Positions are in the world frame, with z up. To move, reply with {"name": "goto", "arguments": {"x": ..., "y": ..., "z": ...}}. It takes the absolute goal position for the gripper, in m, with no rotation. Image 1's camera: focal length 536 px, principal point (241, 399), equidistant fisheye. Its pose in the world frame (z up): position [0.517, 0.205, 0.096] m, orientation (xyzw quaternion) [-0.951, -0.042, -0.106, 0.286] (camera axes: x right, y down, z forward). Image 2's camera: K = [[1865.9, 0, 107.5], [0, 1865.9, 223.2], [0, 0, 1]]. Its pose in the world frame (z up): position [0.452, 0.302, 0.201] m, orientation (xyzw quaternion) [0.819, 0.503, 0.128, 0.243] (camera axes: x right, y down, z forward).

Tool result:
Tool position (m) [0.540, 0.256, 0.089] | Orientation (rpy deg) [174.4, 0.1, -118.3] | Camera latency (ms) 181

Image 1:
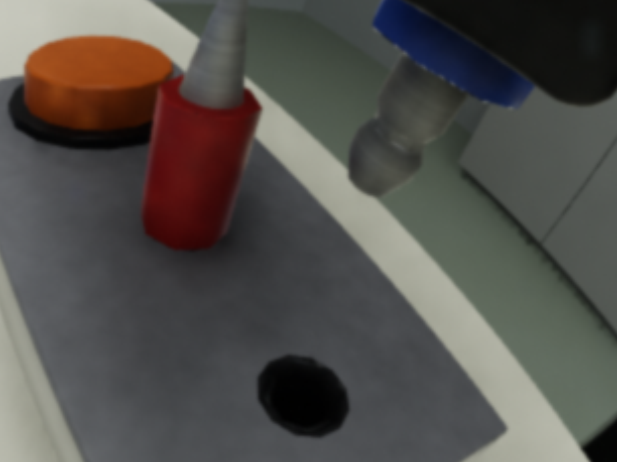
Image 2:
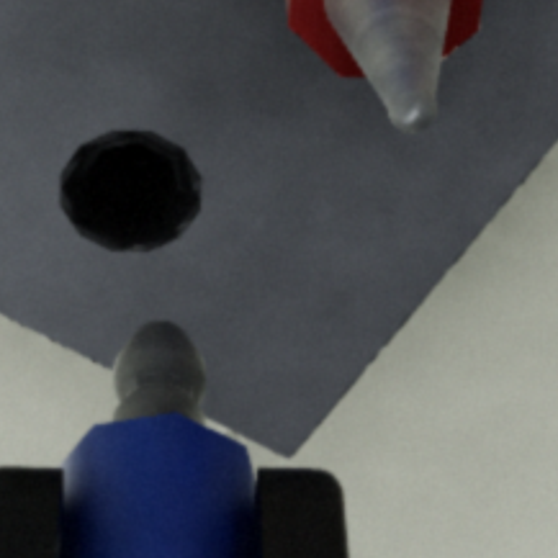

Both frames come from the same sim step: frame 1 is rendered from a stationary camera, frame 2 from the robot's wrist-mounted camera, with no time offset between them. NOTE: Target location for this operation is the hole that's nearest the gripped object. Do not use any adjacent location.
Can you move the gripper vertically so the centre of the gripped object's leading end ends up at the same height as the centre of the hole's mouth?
{"name": "goto", "arguments": {"x": 0.540, "y": 0.256, "z": 0.054}}
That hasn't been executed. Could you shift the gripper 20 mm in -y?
{"name": "goto", "arguments": {"x": 0.540, "y": 0.236, "z": 0.089}}
